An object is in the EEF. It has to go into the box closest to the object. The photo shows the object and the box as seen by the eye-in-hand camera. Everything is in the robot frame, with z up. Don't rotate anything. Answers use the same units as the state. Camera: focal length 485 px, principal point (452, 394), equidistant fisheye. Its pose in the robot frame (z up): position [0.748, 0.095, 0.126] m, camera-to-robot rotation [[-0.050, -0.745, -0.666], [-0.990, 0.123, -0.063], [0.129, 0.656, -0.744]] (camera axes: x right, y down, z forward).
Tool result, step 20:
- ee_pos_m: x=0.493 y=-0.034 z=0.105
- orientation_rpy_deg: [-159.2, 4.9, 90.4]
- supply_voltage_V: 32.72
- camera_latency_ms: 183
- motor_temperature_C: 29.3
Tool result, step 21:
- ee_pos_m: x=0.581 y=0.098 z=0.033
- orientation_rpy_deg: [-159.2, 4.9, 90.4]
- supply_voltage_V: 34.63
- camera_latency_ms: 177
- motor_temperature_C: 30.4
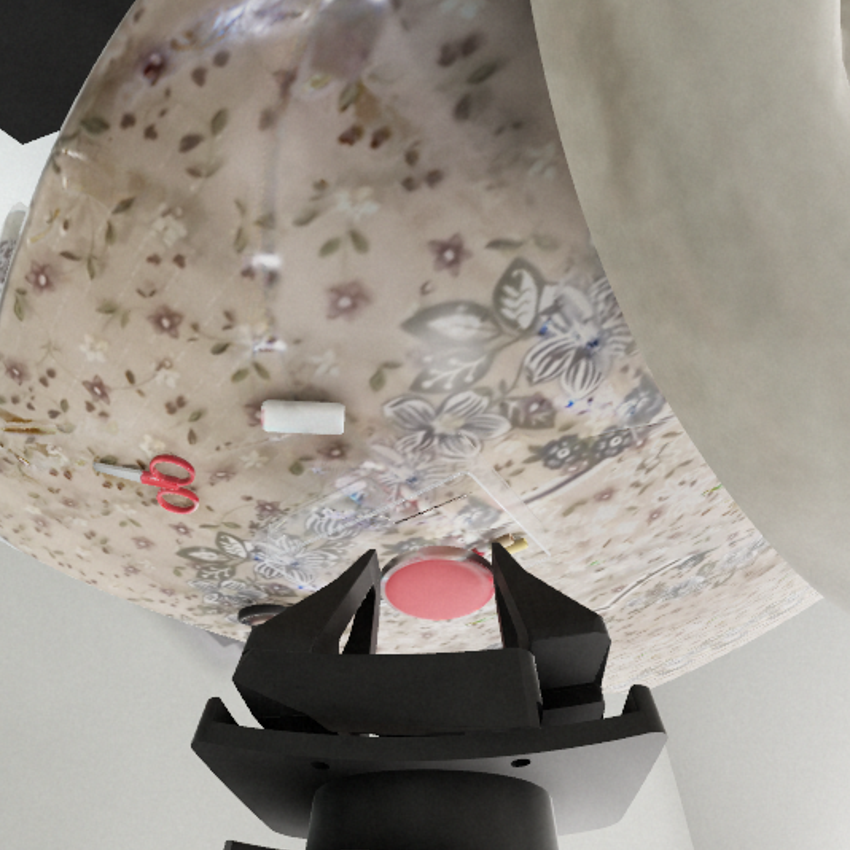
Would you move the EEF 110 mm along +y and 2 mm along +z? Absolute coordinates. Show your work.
Now at x=0.581 y=0.098 z=0.033
Move by x=0.000 y=0.110 z=0.002
x: 0.581 + 0.000 = 0.581
y: 0.098 + 0.110 = 0.208
z: 0.033 + 0.002 = 0.035
Final answer: x=0.581 y=0.208 z=0.035
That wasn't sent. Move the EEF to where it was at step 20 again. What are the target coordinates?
x=0.493 y=-0.034 z=0.105
